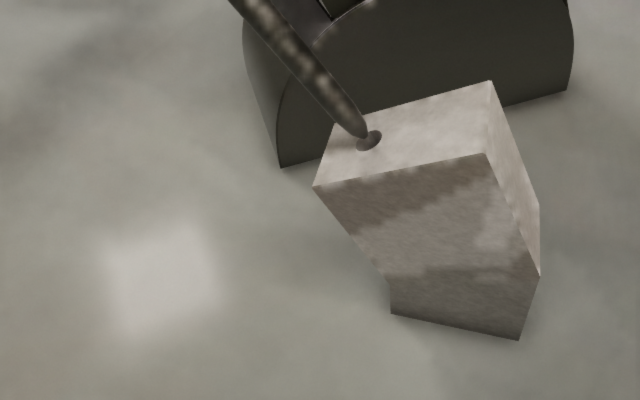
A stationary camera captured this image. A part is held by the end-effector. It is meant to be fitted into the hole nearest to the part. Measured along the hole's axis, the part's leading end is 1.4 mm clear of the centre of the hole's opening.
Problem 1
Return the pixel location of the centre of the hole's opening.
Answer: (368, 140)

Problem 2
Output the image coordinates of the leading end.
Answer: (366, 137)

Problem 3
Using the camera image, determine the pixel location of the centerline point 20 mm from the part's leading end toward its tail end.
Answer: (324, 88)

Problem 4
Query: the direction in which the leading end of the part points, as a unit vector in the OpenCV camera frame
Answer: [0.62, 0.61, 0.48]

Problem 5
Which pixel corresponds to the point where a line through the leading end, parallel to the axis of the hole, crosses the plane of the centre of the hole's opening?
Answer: (368, 140)

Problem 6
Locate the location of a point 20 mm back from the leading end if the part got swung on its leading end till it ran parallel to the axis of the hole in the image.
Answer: (333, 86)

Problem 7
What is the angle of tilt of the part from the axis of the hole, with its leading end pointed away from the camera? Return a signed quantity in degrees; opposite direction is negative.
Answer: -6

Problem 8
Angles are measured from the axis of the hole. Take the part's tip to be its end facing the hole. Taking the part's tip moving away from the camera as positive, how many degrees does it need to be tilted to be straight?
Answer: 6°
